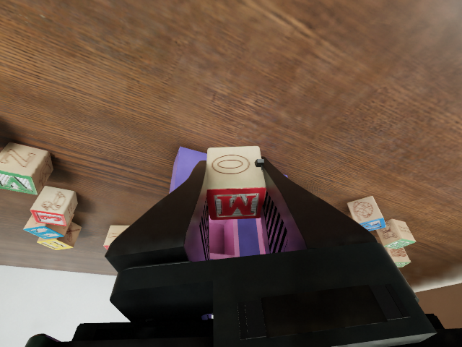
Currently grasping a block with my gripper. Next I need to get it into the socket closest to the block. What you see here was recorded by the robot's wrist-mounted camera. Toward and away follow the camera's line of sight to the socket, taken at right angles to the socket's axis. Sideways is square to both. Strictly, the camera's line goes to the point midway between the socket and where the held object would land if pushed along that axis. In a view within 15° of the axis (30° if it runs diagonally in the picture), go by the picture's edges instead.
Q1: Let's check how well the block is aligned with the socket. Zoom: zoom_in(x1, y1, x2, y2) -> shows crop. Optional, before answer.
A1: zoom_in(150, 120, 300, 270)
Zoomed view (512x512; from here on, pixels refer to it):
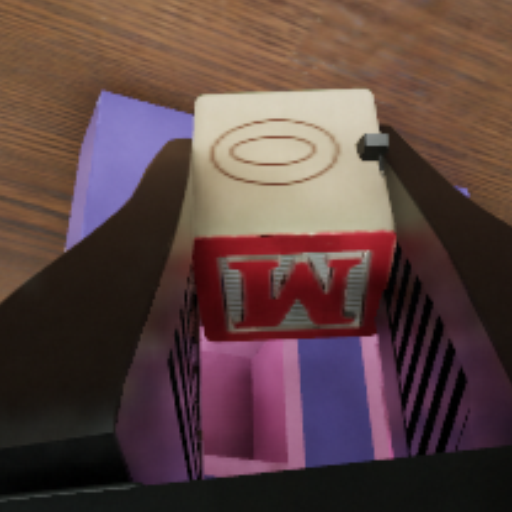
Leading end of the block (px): (289,267)
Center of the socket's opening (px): (216,380)
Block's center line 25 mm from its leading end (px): (288,177)
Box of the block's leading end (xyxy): [205, 200, 380, 344]
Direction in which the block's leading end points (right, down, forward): [0.02, 0.65, 0.76]
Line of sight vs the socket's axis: 31.2°
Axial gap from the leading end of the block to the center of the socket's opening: 38 mm
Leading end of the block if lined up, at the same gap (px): (290,295)
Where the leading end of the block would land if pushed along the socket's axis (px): (216,354)
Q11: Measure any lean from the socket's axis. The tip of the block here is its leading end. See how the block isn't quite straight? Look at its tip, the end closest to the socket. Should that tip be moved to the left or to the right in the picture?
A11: Left
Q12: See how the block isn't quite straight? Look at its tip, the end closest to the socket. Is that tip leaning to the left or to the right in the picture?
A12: Right
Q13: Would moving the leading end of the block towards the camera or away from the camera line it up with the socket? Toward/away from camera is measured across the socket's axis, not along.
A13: Towards
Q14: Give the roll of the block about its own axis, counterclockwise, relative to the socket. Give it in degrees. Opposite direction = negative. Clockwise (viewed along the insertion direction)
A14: -0.8
